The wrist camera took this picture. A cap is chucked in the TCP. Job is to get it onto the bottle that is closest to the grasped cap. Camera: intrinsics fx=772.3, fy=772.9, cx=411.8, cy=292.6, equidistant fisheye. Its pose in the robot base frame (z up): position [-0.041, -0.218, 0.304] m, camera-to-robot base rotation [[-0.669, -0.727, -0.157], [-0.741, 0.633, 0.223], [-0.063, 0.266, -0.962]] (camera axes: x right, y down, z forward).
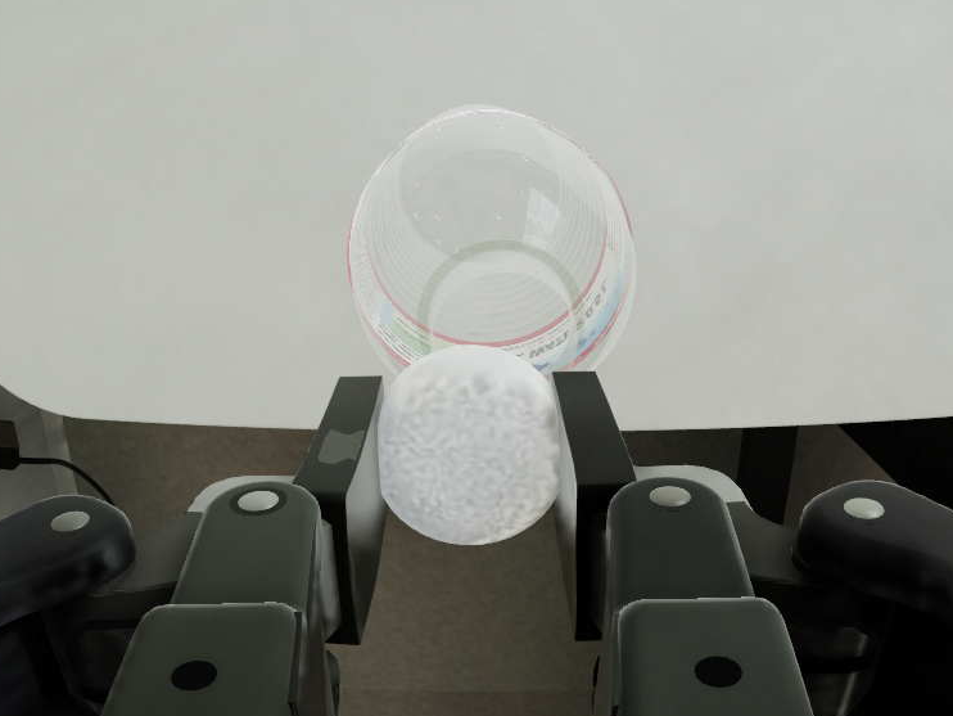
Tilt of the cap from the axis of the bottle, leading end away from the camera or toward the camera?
away
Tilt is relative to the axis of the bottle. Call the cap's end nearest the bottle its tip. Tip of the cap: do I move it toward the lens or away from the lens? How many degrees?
Toward the lens, 2°
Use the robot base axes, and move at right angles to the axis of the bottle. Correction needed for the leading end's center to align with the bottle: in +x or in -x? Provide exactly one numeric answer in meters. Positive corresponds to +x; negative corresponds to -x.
0.0066
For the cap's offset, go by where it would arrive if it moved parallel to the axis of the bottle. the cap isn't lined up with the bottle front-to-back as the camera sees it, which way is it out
back, away from the camera
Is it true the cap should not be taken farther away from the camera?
Yes
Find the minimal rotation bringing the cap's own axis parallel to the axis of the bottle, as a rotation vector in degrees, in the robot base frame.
[0, -2, 0]
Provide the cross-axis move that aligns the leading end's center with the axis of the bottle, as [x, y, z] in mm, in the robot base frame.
[6.6, -12.4, 0.0]
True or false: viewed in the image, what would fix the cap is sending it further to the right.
True
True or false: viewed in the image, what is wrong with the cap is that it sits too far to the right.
False
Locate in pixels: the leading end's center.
(470, 432)
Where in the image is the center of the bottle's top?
(504, 343)
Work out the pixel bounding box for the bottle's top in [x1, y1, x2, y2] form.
[430, 271, 577, 411]
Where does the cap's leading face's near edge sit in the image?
(463, 343)
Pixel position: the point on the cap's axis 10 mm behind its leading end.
(469, 461)
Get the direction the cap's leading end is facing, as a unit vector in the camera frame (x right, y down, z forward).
[0.08, -0.24, 0.97]
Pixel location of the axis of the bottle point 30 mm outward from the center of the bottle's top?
(517, 429)
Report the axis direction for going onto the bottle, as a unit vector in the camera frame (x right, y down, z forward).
[0.06, -0.27, 0.96]
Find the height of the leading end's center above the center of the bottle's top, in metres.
0.0035 m
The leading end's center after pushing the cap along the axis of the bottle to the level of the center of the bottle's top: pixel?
(470, 422)
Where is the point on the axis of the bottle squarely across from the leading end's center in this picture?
(505, 351)
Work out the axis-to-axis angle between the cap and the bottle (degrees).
2°
